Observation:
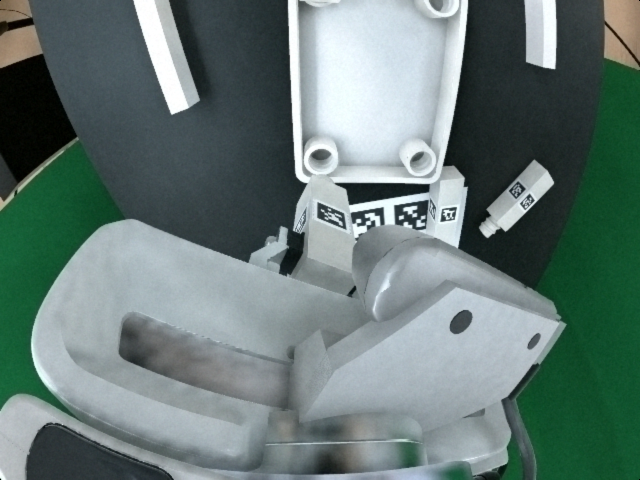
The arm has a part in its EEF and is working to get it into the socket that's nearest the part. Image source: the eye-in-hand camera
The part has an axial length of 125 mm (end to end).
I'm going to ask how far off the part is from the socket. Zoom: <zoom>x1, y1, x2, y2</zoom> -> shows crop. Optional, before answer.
<zoom>230, 110, 370, 250</zoom>
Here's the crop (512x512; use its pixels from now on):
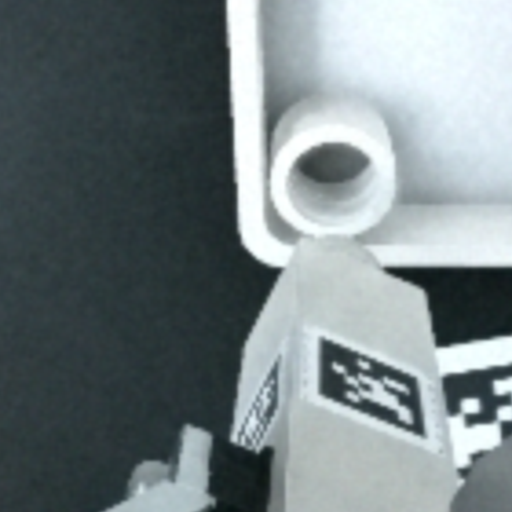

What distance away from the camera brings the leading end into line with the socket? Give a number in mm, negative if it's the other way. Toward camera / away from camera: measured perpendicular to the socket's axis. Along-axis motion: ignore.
-11.5

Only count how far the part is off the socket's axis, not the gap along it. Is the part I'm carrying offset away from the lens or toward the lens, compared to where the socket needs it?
It's offset away from the lens.

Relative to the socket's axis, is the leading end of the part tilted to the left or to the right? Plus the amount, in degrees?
right, 1°

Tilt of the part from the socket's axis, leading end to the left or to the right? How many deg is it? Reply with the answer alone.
right, 1°

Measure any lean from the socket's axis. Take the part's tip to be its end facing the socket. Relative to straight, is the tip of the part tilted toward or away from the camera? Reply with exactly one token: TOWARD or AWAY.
AWAY

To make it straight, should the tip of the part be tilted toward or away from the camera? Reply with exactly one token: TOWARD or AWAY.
TOWARD

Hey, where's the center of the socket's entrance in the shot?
(333, 185)

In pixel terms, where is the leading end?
(333, 269)

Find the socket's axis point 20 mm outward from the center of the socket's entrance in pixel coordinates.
(335, 219)

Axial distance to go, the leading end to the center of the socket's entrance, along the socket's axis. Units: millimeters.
24.3 mm

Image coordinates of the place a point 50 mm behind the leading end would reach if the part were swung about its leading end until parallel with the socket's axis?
(340, 392)

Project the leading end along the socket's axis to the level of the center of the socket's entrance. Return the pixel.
(330, 224)
